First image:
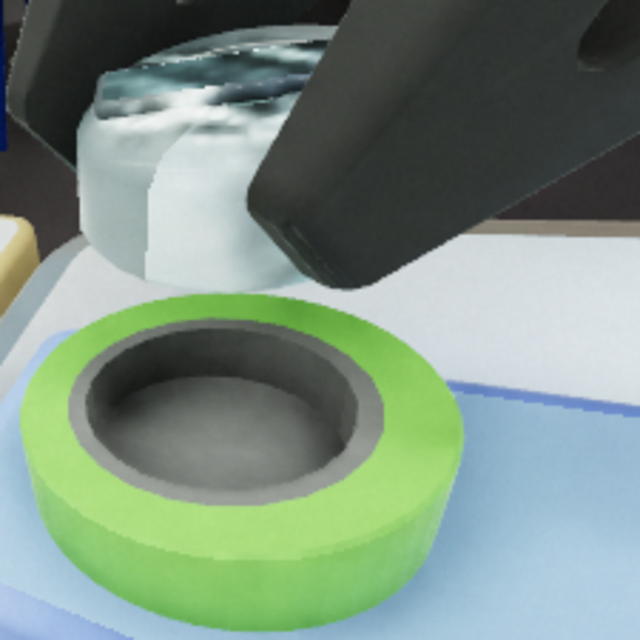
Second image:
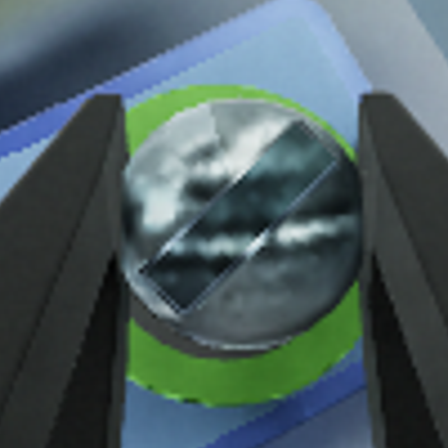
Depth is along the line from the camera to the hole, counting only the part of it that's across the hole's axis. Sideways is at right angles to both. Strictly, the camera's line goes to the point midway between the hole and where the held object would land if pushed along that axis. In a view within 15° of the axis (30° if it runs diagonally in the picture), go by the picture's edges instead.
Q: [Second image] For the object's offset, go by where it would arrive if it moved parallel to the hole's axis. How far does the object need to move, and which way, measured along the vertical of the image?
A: 2 mm toward the top
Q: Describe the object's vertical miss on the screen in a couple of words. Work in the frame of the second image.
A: Too far down
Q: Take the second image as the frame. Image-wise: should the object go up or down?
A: Up
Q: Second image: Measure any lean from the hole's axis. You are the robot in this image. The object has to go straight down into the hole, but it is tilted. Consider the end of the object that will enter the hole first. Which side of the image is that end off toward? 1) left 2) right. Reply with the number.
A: 2
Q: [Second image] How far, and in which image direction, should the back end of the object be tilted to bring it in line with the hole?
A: 5° to the right
